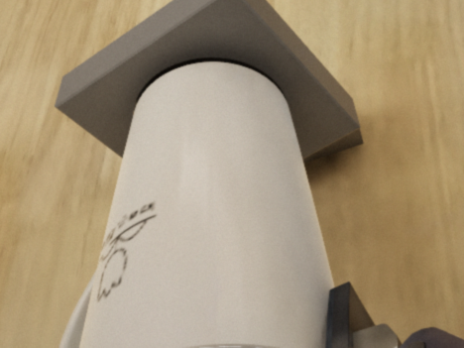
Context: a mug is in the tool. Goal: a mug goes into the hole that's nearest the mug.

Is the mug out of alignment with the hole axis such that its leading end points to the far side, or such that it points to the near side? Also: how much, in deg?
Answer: 0°

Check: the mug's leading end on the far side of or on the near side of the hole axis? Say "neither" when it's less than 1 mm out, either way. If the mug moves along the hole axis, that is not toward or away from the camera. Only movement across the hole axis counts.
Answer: near side

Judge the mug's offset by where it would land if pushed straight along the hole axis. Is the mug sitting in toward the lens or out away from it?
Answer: in

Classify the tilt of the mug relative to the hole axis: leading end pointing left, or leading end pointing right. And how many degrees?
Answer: 0°

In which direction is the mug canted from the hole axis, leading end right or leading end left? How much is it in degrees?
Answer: 0°
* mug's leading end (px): (212, 118)
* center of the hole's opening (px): (211, 119)
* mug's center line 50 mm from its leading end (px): (213, 208)
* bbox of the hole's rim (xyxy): [133, 58, 288, 172]
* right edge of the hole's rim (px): (288, 117)
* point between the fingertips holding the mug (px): (332, 319)
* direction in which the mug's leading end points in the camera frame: [-0.08, -0.61, 0.79]
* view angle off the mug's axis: 43°
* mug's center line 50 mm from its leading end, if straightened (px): (213, 208)
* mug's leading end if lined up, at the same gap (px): (211, 132)
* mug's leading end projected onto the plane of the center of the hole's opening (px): (212, 106)
